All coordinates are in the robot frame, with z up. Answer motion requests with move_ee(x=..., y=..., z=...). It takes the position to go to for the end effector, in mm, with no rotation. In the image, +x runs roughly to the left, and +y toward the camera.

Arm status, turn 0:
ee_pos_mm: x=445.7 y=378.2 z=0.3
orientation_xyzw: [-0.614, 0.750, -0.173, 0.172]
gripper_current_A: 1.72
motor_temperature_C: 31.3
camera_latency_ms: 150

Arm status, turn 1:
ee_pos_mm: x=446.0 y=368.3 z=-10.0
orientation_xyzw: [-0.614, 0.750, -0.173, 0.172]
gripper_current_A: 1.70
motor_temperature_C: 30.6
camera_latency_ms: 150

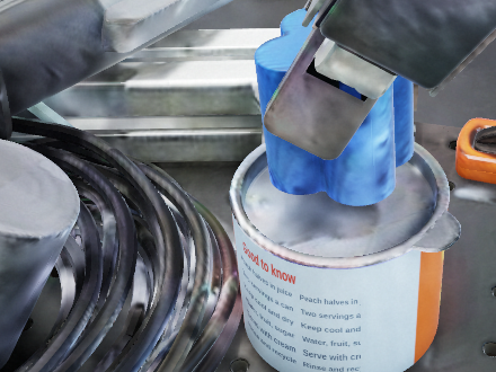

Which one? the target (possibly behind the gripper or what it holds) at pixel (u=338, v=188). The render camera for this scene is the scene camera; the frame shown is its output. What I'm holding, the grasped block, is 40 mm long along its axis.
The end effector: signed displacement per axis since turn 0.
x=0.3 y=-9.9 z=-10.3
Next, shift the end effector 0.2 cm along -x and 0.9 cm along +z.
move_ee(x=444.0, y=368.3, z=-1.0)
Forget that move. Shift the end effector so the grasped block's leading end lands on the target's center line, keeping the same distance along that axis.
move_ee(x=447.1, y=368.5, z=-10.0)
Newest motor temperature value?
30.6 C
